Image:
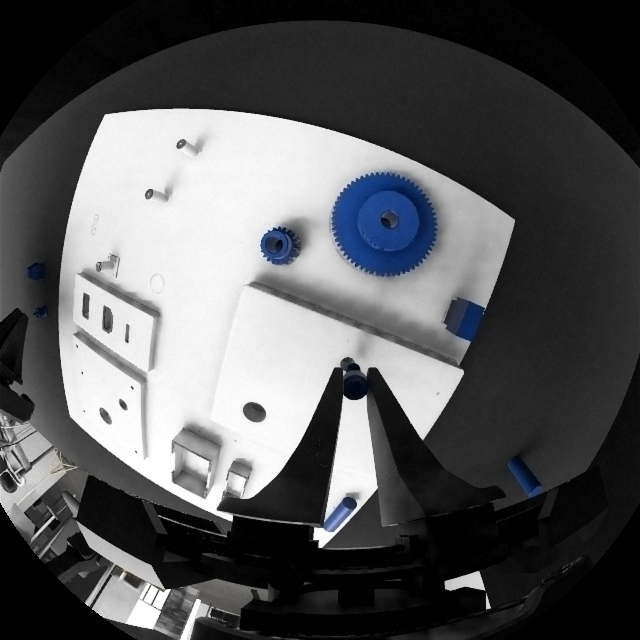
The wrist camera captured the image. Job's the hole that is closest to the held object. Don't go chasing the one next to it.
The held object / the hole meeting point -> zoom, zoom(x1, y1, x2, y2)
zoom(290, 310, 390, 410)
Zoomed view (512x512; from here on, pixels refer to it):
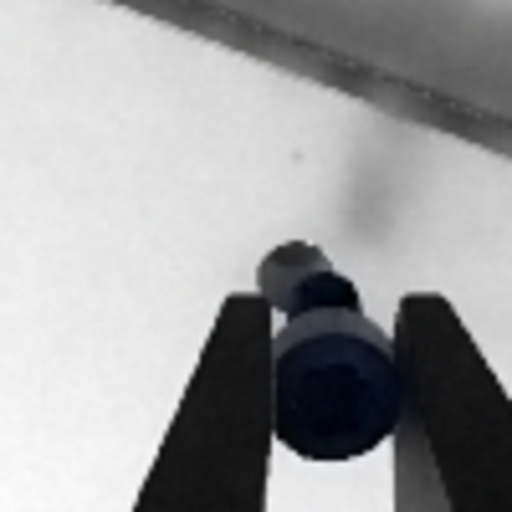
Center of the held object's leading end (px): [323, 304]
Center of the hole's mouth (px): [296, 278]
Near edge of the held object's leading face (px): [319, 268]
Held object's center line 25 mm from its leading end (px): [331, 387]
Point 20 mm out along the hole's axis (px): [302, 353]
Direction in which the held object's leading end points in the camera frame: [0.09, -0.12, 0.99]
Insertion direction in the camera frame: [0.07, -0.22, 0.97]
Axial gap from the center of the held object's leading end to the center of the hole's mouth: 7.7 mm
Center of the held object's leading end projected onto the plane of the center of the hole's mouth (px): [320, 277]
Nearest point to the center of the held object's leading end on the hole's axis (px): [298, 304]
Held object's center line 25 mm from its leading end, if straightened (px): [335, 411]
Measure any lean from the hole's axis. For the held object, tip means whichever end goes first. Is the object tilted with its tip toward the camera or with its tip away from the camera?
It's tilted 6° with its tip away from the camera.
